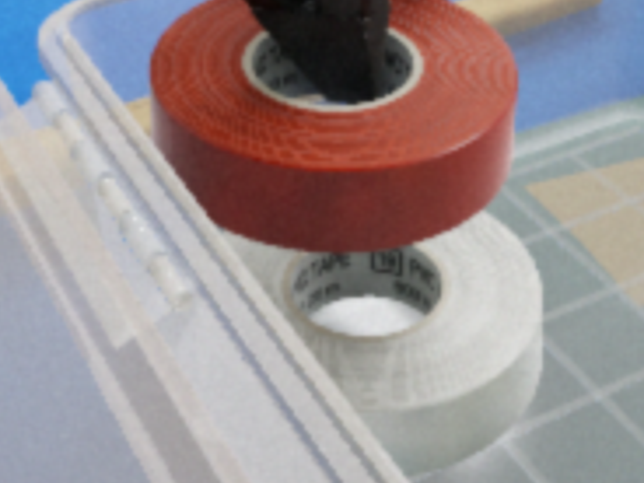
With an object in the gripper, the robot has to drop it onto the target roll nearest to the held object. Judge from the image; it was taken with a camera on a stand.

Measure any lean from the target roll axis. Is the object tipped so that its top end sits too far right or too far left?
right
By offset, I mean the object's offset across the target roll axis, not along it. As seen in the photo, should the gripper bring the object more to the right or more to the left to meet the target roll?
It should bring it more to the right.
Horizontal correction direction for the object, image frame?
right
